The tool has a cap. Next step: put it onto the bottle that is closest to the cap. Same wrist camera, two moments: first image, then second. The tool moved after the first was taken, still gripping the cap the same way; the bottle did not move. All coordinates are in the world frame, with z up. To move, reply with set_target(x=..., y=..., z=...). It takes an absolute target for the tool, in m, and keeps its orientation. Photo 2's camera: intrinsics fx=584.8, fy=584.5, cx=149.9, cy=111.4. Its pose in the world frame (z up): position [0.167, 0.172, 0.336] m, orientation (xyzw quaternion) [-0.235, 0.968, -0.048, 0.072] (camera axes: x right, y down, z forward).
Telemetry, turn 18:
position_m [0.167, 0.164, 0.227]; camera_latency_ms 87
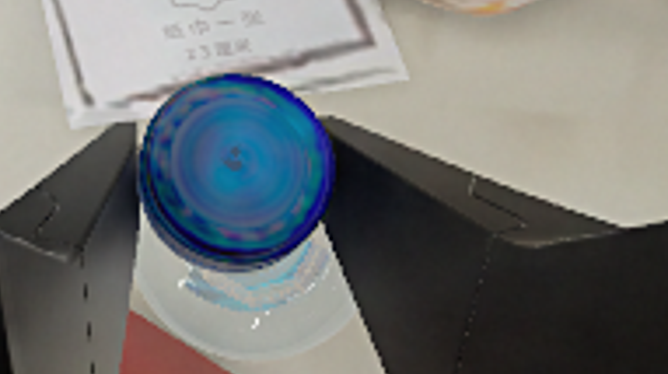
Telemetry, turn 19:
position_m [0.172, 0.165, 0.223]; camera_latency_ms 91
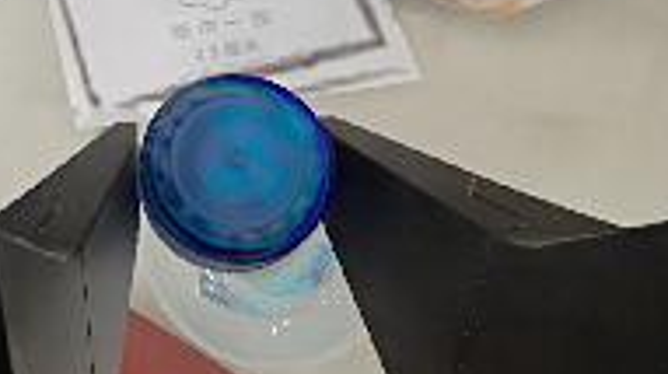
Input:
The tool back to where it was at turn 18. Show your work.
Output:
Now at [0.172, 0.165, 0.223]
Move by [-0.005, -0.001, 0.004]
x: 0.172 - 0.005 = 0.167
y: 0.165 - 0.001 = 0.164
z: 0.223 + 0.004 = 0.227
Final answer: set_target(x=0.167, y=0.164, z=0.227)
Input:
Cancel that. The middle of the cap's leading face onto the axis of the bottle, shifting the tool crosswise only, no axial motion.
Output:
set_target(x=0.157, y=0.170, z=0.223)
